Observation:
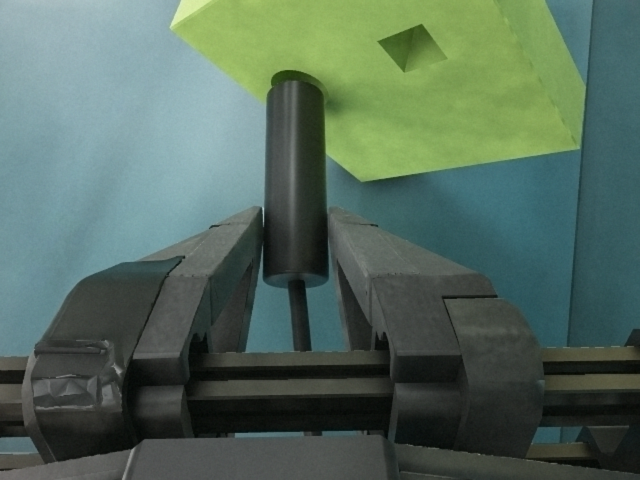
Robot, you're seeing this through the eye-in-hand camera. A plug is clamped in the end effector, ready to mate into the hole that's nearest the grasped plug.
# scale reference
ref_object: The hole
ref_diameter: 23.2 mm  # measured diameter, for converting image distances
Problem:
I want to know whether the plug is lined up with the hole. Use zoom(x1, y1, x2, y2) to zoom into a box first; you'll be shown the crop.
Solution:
zoom(90, 0, 420, 330)
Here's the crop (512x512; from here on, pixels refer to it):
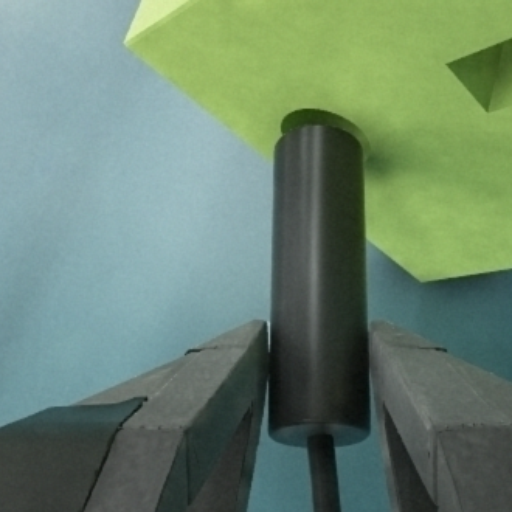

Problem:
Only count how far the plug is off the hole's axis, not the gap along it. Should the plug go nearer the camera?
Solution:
No

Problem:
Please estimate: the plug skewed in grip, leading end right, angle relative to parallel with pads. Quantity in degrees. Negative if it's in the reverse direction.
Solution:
0

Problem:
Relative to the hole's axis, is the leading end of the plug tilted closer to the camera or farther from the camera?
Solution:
farther

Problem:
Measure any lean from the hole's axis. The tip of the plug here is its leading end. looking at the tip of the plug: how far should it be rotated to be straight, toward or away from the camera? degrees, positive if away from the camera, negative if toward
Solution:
-5°

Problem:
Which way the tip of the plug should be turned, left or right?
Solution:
It should be turned to the right.

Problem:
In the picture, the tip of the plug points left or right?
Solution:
left
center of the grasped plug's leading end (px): (318, 151)
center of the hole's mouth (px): (325, 139)
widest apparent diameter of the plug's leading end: 90 px
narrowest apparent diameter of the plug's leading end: 55 px
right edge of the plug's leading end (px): (362, 156)
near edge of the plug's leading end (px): (326, 122)
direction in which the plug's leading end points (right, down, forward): [-0.02, -0.94, 0.34]
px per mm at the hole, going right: 4.0
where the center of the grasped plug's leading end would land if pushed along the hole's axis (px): (324, 133)
